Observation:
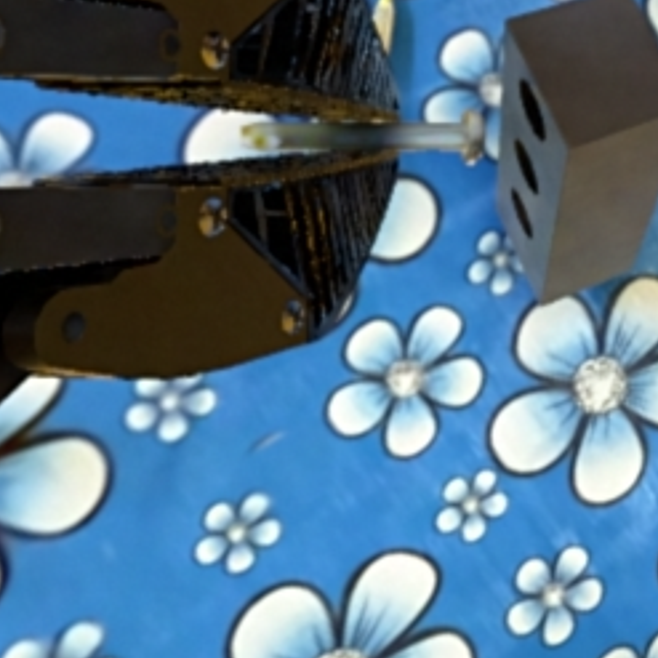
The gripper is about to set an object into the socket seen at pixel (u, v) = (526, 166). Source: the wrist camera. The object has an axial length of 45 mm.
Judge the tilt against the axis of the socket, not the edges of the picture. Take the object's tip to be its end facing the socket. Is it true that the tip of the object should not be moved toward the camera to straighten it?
No
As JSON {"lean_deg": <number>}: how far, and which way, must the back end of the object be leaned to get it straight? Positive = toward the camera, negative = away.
{"lean_deg": -7}
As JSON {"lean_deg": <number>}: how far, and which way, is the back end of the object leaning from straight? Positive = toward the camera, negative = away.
{"lean_deg": 7}
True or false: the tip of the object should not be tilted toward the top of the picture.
False
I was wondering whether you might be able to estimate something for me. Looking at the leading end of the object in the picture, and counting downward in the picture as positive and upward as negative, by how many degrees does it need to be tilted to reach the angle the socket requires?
-18°
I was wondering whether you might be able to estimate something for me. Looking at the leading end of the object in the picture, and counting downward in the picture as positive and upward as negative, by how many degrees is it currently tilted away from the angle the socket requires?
+18°
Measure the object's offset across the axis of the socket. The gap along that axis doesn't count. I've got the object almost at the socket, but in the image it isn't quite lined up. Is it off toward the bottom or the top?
top
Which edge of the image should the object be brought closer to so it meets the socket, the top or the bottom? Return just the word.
bottom
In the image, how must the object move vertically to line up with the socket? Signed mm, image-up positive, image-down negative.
-9.2 mm
